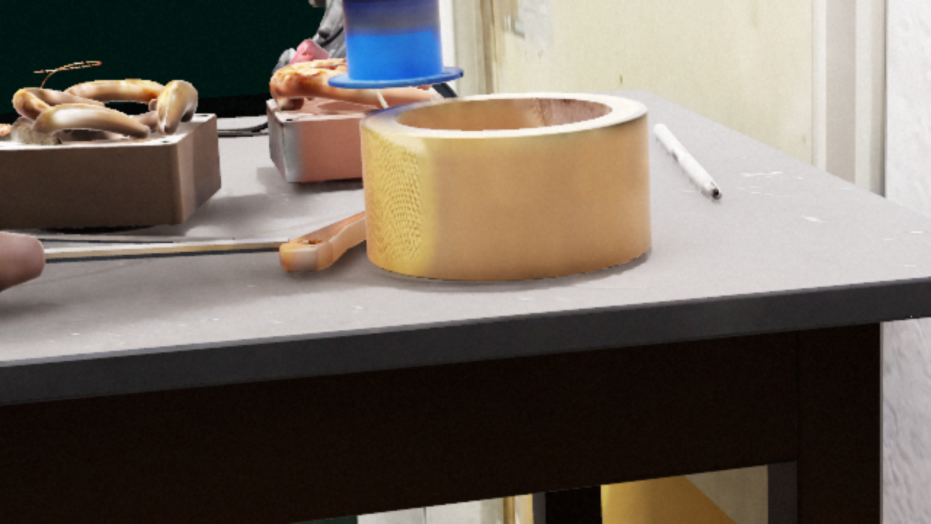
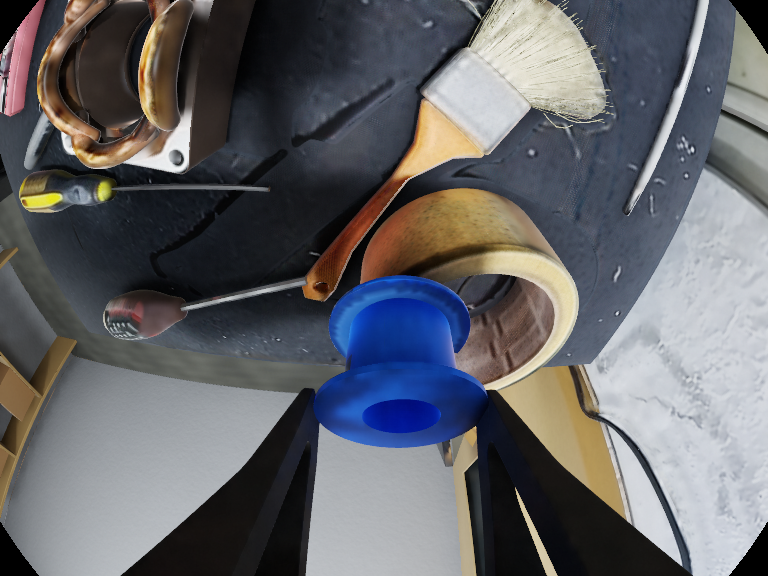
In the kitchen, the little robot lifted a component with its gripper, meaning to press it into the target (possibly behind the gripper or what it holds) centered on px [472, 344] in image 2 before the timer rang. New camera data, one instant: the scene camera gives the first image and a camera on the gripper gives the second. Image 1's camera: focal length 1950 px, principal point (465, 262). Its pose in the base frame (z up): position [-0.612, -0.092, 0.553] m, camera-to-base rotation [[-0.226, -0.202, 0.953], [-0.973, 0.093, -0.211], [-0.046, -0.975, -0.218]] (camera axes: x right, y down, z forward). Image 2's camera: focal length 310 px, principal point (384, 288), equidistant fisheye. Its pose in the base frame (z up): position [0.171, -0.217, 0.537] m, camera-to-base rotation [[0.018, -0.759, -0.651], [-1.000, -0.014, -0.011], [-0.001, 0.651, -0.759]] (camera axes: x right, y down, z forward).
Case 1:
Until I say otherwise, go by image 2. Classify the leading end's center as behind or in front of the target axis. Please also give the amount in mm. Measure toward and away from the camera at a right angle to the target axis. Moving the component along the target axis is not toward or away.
In front, 30.9 mm
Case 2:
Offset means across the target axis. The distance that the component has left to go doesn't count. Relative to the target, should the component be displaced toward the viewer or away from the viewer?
Away from the viewer
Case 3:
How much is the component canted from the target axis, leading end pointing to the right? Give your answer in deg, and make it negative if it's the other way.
1
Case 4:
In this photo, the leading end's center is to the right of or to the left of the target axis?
Left
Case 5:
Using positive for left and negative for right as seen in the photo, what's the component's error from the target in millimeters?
+27.7 mm
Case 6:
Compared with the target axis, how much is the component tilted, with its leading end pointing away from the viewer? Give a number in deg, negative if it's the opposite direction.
1
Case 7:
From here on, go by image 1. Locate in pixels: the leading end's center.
(396, 79)
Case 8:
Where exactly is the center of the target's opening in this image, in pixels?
(504, 113)
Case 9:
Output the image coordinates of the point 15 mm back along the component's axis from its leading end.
(393, 38)
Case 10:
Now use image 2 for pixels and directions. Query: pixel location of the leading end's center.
(399, 330)
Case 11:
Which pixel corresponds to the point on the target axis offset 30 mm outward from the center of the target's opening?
(486, 402)
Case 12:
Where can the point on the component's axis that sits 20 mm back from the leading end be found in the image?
(401, 378)
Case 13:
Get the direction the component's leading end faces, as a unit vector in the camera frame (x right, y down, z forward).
[0.01, -0.64, 0.77]
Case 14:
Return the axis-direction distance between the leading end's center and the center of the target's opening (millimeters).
12.0 mm
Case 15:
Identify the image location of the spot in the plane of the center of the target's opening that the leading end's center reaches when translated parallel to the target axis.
(398, 307)
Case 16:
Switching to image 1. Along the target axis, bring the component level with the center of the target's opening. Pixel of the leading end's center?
(398, 112)
